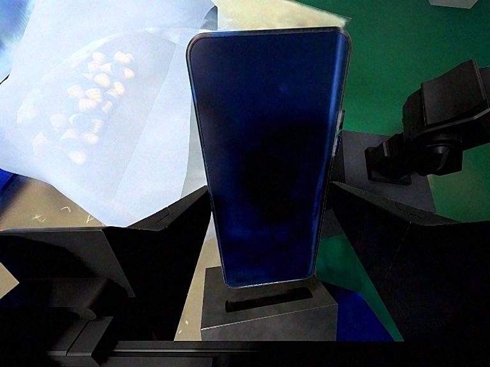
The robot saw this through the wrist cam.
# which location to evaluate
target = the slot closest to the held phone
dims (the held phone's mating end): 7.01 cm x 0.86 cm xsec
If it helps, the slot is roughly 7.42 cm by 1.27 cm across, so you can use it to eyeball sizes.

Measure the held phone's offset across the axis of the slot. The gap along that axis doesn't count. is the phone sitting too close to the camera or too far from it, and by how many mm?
too close to the camera, 4 mm
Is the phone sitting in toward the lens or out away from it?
in
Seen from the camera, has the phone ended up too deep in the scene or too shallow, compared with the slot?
Too shallow
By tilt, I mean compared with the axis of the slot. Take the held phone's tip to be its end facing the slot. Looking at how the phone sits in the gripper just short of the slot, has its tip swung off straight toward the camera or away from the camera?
Its tip has swung 16° away from the camera.
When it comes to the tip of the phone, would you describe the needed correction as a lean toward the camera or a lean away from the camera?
Toward
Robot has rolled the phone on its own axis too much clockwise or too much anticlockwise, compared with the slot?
clockwise
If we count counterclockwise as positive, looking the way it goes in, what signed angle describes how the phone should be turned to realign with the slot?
5°
